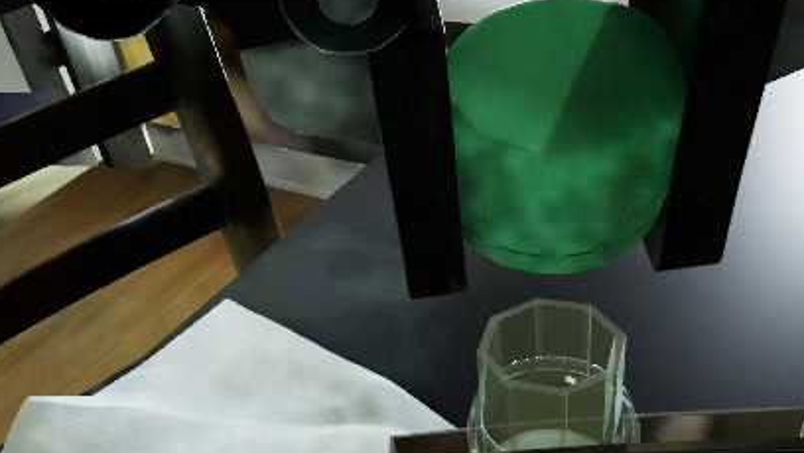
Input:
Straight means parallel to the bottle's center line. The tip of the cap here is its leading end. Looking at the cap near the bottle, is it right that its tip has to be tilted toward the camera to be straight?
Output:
Yes
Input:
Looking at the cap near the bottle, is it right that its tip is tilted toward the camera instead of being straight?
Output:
No
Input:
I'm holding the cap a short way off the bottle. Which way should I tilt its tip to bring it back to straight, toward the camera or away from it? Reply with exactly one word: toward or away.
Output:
toward
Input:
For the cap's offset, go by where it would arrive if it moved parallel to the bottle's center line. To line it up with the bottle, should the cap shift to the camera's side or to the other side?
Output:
the other side
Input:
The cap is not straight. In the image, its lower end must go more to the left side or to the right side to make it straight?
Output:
right
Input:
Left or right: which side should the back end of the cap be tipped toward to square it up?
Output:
Left
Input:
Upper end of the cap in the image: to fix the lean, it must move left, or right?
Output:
left
